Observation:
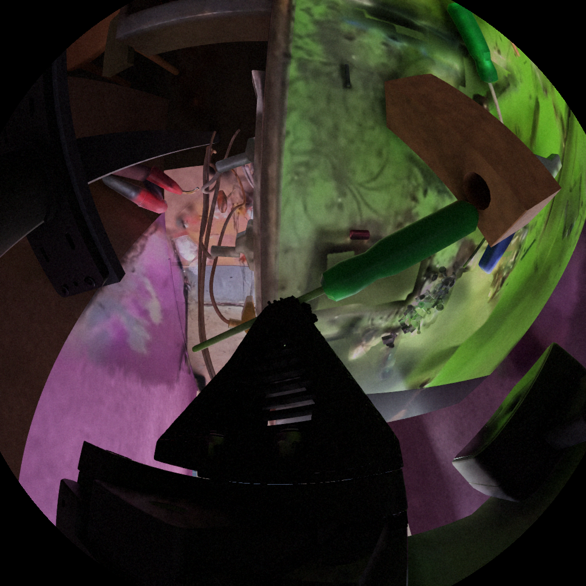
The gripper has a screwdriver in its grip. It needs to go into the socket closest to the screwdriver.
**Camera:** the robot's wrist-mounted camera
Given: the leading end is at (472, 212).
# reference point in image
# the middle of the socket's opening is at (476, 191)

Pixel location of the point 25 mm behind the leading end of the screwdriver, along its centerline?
(436, 231)

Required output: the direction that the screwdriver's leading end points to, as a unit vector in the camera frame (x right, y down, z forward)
[0.87, -0.44, -0.20]

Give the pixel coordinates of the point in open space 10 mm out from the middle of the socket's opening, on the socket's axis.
(462, 197)

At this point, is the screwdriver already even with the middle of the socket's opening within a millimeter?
yes

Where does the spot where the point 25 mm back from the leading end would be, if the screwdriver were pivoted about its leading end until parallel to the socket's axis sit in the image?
(436, 230)

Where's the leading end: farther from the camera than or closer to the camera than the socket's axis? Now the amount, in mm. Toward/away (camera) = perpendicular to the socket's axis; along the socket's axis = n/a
10.0 mm farther

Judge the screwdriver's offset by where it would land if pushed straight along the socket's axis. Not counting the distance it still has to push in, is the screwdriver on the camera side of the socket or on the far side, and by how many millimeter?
On the far side, 10.0 mm.

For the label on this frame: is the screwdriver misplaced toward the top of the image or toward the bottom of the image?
Bottom

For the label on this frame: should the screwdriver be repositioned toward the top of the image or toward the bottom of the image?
Top

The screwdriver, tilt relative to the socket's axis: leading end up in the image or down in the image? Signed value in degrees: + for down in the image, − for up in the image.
-0.8

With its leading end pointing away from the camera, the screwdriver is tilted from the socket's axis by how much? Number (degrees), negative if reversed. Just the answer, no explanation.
-1.1

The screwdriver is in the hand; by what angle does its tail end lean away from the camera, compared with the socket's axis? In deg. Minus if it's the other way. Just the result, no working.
1.1
